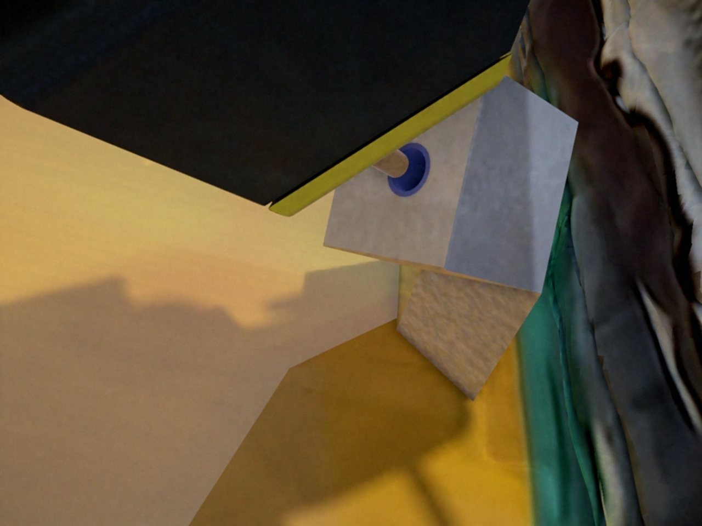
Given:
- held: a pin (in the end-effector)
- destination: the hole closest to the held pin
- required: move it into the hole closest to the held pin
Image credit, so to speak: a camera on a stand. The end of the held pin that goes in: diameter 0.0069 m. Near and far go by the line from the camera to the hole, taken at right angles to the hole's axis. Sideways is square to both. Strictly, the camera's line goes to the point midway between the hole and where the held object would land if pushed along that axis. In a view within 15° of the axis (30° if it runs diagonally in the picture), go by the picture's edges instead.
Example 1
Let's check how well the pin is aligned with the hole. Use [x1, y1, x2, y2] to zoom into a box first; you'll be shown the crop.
[340, 130, 440, 230]
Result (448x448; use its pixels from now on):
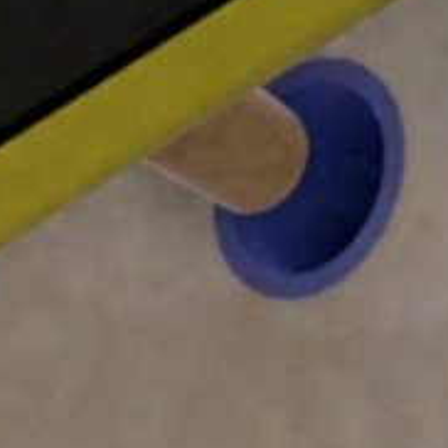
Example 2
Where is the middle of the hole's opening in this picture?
(306, 178)
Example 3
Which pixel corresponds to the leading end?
(262, 161)
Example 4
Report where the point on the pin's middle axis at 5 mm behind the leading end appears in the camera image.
(212, 130)
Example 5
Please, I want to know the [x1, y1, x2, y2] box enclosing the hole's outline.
[231, 81, 384, 275]
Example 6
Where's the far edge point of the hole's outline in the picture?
(240, 152)
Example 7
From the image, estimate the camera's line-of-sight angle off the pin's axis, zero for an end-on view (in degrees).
33°
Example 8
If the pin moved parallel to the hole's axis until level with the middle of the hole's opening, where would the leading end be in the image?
(307, 179)
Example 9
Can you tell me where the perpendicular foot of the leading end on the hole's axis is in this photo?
(261, 160)
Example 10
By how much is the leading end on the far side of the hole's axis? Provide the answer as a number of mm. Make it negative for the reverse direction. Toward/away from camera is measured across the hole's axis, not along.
0
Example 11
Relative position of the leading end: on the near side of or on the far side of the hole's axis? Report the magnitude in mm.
0 mm
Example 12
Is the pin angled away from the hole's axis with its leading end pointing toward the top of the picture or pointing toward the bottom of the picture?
down
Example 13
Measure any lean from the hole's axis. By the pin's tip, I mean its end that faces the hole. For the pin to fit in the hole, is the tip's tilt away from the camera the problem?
Yes
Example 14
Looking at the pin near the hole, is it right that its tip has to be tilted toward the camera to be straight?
Yes
